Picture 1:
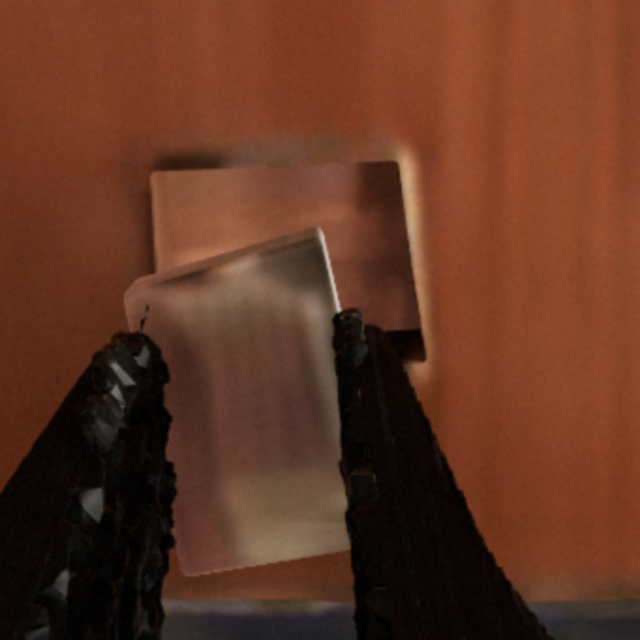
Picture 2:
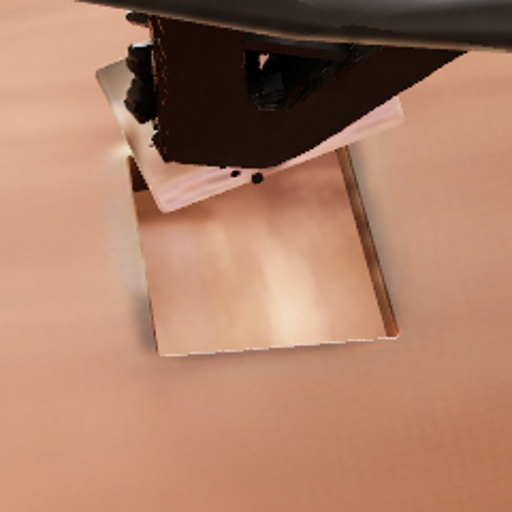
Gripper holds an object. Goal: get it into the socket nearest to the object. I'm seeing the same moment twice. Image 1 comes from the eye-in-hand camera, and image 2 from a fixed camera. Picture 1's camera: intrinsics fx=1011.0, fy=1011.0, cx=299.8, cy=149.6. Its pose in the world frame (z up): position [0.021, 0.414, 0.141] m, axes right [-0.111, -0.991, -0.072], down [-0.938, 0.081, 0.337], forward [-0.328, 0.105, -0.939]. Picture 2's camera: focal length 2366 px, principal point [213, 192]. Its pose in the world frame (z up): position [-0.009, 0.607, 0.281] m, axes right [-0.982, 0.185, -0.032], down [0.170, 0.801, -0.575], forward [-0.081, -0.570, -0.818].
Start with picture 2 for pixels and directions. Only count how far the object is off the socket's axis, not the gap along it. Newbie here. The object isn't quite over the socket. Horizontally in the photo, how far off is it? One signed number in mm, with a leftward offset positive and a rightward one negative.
-0.7 mm
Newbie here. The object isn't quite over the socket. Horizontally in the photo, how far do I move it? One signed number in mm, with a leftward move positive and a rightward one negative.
+0.7 mm
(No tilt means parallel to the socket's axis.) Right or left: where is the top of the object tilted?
left
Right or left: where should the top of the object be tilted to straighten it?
right
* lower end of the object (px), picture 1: [255, 393]
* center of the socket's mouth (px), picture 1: [280, 270]
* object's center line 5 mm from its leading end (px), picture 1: [251, 410]
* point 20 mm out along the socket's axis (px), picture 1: [264, 346]
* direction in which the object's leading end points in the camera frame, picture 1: [0.04, -0.13, 0.99]
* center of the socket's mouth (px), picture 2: [253, 239]
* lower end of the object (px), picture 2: [255, 111]
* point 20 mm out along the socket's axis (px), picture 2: [250, 150]
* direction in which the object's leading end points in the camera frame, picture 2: [0.24, 0.57, 0.78]
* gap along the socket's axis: 28.5 mm
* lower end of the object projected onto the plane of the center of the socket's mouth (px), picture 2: [258, 239]
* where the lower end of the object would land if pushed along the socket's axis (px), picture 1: [278, 274]
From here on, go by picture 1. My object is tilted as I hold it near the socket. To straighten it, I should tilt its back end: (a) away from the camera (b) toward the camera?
a
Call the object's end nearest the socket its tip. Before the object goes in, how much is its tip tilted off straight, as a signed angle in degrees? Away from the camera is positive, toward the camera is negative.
+12°
